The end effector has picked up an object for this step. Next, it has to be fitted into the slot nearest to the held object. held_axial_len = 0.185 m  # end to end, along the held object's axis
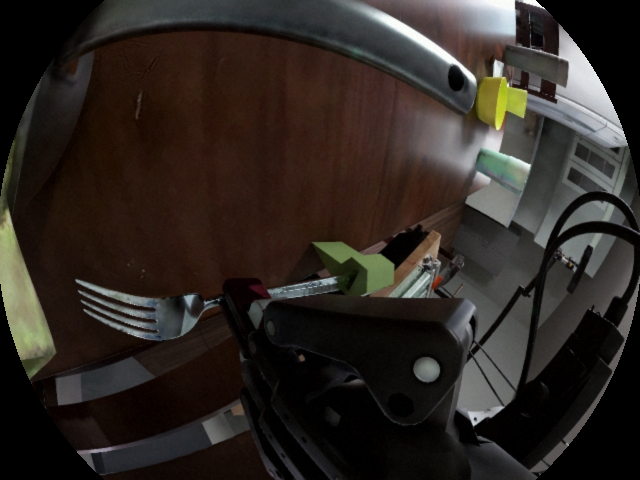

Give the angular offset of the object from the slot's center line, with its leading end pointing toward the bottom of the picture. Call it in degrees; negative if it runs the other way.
+0.1
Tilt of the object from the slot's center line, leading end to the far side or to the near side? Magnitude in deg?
Far side, 5.1 degrees
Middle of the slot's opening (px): [351, 278]
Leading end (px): [349, 279]
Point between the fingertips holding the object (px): [239, 290]
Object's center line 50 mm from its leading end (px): [306, 288]
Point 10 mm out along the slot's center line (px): [343, 280]
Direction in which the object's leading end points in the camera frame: [0.67, 0.02, 0.74]
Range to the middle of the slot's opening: 18.9 cm
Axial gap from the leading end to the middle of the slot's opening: 1.2 mm
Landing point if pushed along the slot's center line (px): [350, 279]
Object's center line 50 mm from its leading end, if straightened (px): [302, 289]
